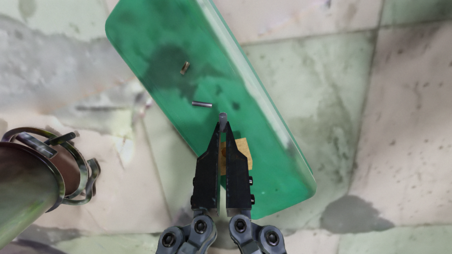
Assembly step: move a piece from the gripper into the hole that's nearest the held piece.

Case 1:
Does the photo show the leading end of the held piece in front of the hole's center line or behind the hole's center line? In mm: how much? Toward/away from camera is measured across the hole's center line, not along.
behind, 2.7 mm
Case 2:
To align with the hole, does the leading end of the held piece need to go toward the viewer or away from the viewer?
toward
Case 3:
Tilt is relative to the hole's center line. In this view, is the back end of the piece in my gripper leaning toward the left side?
No
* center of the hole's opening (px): (227,152)
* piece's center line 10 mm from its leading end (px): (223,120)
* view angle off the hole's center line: 29°
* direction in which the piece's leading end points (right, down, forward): [0.02, 0.68, 0.73]
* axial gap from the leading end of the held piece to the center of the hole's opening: 28.8 mm
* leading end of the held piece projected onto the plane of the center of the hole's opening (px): (227,149)
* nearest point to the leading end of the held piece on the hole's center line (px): (224,133)
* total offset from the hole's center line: 2.7 mm
